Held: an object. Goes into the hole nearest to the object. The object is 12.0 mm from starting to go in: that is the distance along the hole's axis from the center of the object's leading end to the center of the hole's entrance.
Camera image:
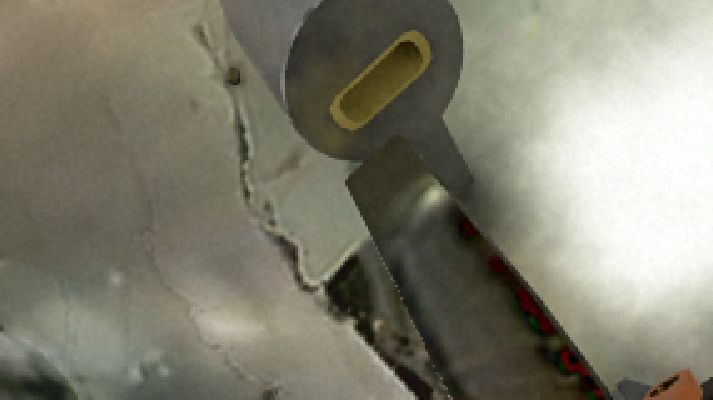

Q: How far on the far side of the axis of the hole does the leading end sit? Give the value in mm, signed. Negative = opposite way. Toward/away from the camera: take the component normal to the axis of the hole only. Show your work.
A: Leading end at x=378, y=165, hole at x=381, y=83
Gap along the axis ≈ 12.0 mm
Pushed straight in, it lands at x=360, y=137
Its miss has a component of 30.8 px further from the camera
Scale that way ≈ 2.42 px/mm
Offset = 30.8 / 2.42 = 12.7 mm
So: 12.7

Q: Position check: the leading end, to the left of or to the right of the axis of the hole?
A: left

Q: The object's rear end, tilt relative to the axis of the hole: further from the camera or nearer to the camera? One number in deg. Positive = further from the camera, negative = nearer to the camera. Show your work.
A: Leading end at x=378, y=165
50 mm back along its center line: x=450, y=276
If it were straight, that would be at x=456, y=281
The difference has a component of 6.1 px nearer to the camera
At about 1.24 px/mm, that's 6.1 / 1.24 = 4.9 mm
Its rear end leans asin(4.9 / 50) = 6° that way, so its leading end points further from the camera
So: -6

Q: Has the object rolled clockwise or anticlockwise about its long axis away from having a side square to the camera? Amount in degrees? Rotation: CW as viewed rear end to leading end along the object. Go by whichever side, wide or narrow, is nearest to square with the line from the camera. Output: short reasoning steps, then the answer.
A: Across its leading end, its midline runs from x=349, y=190 to x=408, y=138
Square to the camera, that would run from x=345, y=186 to x=412, y=143
So it's rolled about 10° anticlockwise
So: 10° anticlockwise
